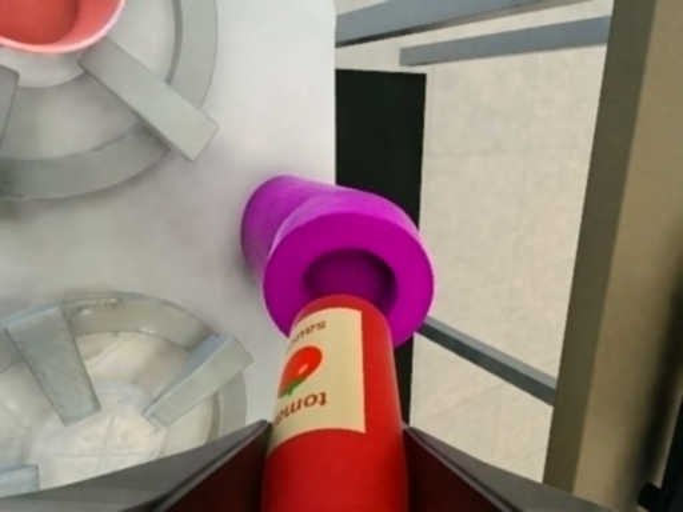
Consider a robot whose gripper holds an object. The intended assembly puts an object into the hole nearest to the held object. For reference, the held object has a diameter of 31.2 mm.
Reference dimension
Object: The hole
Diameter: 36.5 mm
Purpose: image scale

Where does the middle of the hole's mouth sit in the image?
(348, 292)
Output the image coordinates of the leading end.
(340, 335)
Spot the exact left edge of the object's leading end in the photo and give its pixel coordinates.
(291, 335)
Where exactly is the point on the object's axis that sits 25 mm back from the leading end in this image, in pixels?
(338, 390)
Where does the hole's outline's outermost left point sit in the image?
(299, 292)
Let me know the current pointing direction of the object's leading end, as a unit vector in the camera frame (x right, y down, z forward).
[0.02, -0.43, 0.90]
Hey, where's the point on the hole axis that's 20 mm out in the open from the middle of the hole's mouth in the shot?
(349, 322)
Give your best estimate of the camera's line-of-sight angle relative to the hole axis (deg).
30°
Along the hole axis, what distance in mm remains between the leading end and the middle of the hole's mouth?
30.0 mm
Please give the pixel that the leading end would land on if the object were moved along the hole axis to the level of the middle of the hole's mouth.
(340, 288)
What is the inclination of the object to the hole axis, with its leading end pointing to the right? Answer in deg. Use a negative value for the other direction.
1
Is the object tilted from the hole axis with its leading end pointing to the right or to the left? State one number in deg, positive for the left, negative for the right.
-1
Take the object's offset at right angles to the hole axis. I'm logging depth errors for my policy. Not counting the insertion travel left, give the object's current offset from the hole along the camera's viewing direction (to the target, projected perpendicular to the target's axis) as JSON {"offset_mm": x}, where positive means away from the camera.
{"offset_mm": -1.7}
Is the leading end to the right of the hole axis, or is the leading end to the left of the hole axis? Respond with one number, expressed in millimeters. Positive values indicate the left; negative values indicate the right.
2.9
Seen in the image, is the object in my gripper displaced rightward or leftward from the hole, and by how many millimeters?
Leftward, 2.9 mm
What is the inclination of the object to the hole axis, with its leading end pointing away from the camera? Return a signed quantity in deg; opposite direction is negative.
1
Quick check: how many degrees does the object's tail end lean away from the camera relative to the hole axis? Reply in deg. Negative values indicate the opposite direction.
-1
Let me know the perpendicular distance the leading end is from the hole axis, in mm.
3.3 mm
